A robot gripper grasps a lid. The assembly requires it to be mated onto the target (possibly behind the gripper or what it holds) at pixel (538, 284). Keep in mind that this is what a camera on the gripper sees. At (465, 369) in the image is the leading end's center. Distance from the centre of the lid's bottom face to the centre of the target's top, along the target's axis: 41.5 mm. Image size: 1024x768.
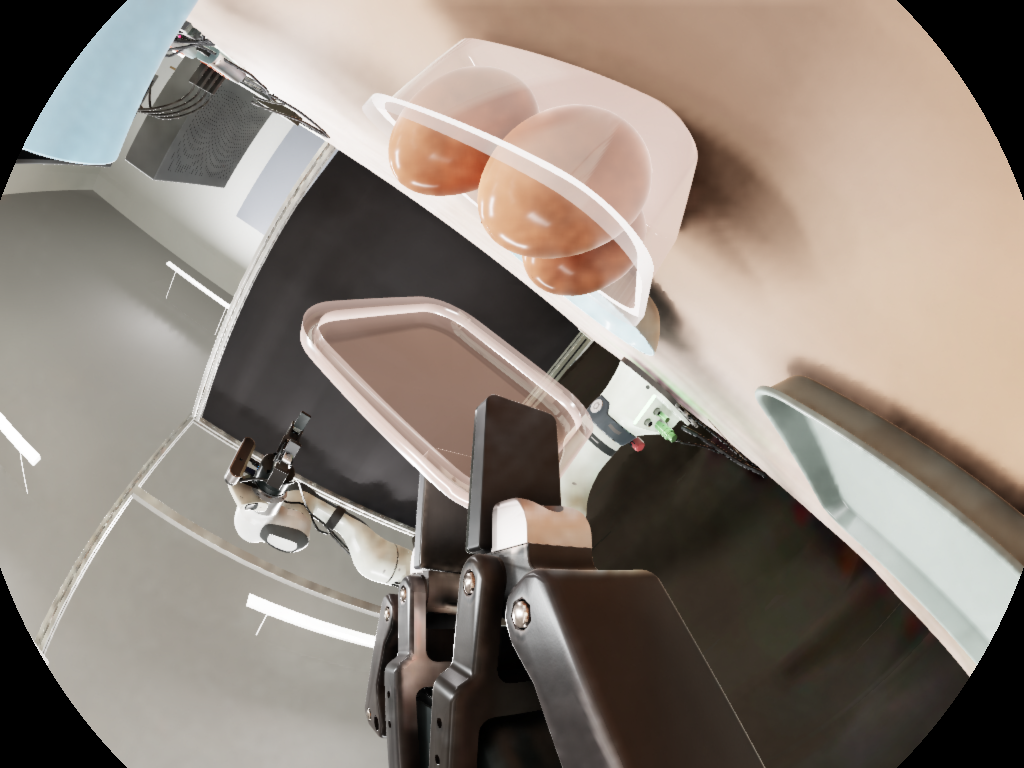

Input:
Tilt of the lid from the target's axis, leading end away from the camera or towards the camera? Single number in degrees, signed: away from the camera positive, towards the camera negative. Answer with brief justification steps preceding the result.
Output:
Leading end at (465, 369)
10 mm back along its center line: (454, 390)
If it were straight, that would be at (450, 390)
The difference has a component of 1.7 px away from the camera
At about 0.75 px/mm, that's 1.7 / 0.75 = 2.3 mm
Its rear end leans asin(2.3 / 10) = 13° that way, so its leading end points towards the camera
Answer: -13
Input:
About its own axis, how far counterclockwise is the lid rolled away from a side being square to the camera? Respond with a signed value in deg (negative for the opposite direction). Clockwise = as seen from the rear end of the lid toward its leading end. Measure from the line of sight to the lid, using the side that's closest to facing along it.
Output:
21
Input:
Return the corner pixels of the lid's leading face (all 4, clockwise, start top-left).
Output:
(279, 305), (445, 295), (602, 417), (516, 537)
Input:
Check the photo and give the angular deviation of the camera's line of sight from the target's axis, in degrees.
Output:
86°
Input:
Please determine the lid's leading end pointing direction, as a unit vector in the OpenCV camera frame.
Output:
[0.50, -0.76, -0.41]
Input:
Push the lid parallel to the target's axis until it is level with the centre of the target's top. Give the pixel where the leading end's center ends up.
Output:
(534, 281)
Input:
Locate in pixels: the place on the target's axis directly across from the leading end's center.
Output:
(469, 373)
